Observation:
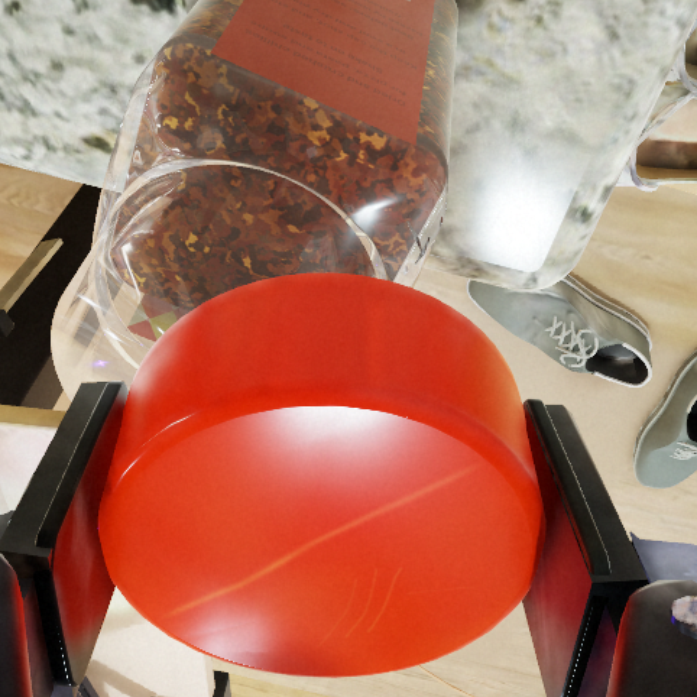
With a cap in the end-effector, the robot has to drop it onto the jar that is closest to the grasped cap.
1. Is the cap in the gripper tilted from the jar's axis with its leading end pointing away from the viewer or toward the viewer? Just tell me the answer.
Away
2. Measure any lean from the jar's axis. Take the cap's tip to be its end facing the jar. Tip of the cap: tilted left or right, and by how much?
Left by 7°
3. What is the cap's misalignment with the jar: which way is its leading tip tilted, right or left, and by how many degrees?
Left, 7 degrees
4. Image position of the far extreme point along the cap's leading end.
(282, 559)
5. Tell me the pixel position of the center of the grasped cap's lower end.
(323, 439)
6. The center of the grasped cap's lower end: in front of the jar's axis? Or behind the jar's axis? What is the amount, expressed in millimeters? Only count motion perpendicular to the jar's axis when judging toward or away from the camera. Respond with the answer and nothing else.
In front, 5.2 mm
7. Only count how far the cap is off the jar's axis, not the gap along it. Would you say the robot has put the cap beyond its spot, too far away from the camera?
No
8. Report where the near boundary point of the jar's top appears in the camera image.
(235, 246)
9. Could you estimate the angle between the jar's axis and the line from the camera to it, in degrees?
43°
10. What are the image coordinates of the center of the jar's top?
(208, 381)
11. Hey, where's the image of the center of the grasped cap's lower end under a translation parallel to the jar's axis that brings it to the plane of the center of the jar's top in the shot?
(332, 389)
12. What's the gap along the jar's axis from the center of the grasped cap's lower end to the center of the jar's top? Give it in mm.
11.1 mm
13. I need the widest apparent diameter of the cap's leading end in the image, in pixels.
394 px
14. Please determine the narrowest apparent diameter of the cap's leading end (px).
291 px
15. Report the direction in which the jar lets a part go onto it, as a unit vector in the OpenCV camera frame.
[0.14, -0.66, 0.74]
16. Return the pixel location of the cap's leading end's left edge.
(125, 402)
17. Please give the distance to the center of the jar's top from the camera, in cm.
13.0 cm
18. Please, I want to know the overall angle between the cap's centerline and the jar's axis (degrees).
7°
